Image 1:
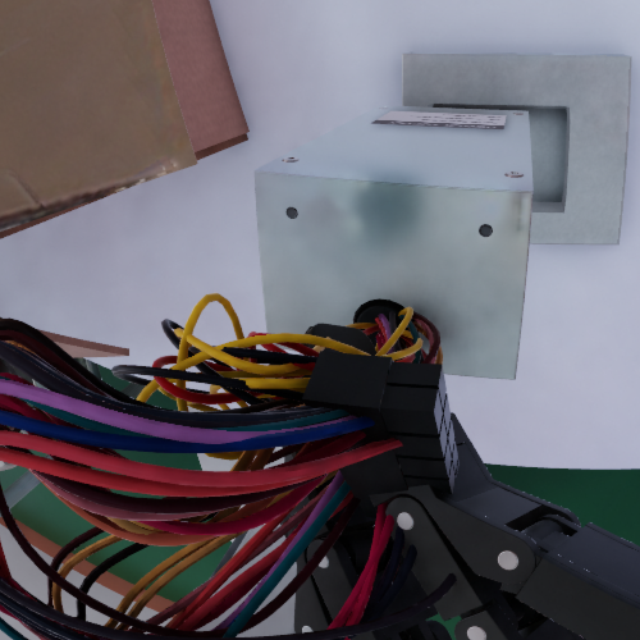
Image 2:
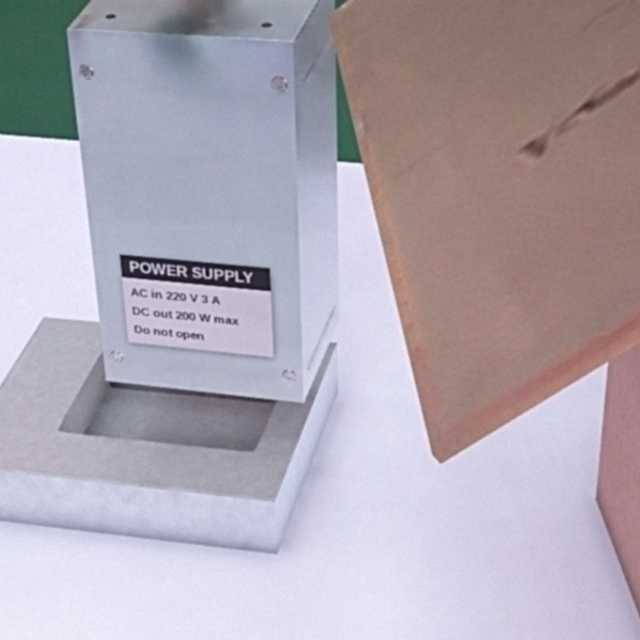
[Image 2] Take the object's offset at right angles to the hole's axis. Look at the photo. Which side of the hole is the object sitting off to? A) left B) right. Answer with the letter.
B
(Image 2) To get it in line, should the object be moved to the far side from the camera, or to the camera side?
To the far side from the camera, 11 mm.
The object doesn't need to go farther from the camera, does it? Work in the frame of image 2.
Yes, it does.
